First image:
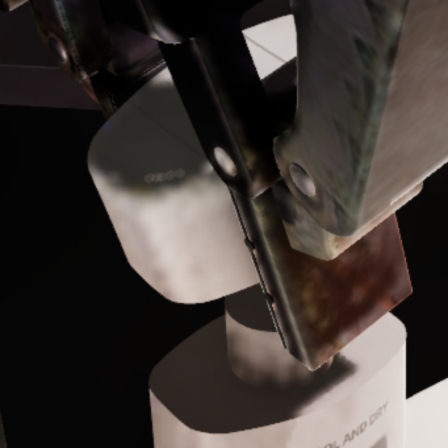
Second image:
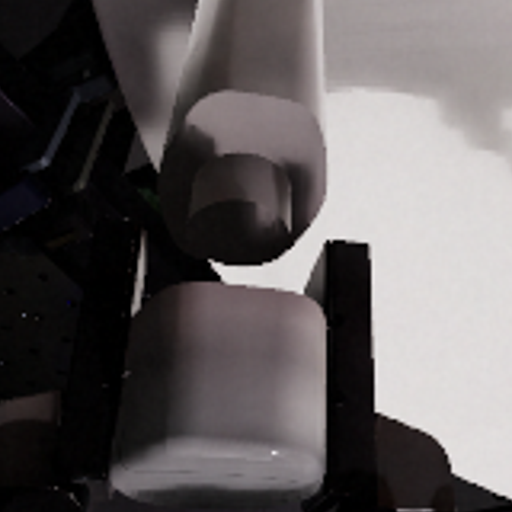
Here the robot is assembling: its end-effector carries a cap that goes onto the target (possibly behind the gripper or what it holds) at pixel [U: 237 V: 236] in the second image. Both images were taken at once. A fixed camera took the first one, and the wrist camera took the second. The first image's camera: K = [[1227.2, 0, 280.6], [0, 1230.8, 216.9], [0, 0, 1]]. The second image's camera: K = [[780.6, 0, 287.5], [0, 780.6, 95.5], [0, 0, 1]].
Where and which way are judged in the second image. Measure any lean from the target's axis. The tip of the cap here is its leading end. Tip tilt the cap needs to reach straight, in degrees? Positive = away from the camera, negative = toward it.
+15°
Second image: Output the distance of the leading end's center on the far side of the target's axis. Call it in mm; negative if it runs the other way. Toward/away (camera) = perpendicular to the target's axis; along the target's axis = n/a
+1.8
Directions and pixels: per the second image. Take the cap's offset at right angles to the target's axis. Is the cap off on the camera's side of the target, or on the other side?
the other side
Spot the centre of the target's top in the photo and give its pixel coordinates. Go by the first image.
(278, 298)
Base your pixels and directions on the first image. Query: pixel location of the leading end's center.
(264, 202)
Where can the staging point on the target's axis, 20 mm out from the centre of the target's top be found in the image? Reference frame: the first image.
(274, 193)
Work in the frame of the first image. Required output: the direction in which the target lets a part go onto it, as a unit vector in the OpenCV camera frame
[0.03, 0.85, 0.52]
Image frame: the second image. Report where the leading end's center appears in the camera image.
(226, 337)
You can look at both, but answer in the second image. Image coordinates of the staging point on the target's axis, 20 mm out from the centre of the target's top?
(229, 336)
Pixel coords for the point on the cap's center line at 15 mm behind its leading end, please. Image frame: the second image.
(218, 440)
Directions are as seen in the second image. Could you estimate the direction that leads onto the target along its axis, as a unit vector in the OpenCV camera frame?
[0.02, -0.63, 0.77]
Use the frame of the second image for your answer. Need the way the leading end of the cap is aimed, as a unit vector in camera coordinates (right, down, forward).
[0.03, -0.81, 0.58]
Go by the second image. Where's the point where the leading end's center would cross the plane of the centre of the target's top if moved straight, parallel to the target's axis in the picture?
(234, 242)
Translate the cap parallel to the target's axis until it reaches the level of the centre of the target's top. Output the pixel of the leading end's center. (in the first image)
(268, 302)
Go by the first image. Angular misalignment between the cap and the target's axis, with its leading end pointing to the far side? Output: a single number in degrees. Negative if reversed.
+10
